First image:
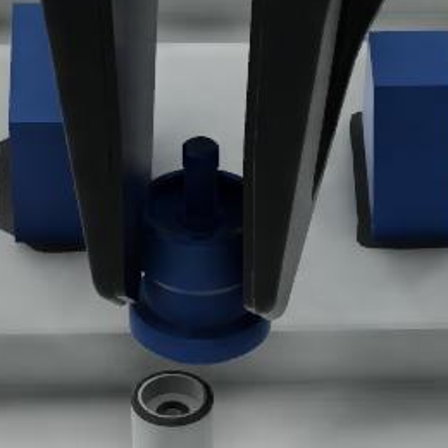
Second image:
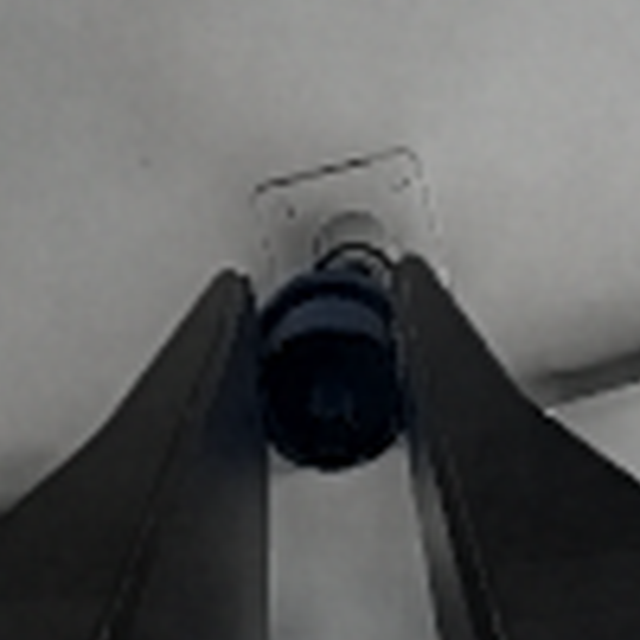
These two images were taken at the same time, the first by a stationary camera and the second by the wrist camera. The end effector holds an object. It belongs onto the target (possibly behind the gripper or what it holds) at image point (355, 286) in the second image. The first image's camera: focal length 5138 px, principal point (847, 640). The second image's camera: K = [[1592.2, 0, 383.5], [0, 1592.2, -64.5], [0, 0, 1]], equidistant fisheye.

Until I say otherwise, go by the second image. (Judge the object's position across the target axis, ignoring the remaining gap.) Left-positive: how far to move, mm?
-2.2 mm

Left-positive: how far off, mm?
2.2 mm

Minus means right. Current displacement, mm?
2.2 mm

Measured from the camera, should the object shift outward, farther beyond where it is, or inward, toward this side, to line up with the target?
Inward

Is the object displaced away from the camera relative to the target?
Yes

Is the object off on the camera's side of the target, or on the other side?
the other side

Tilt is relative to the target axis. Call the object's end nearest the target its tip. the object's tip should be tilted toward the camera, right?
no
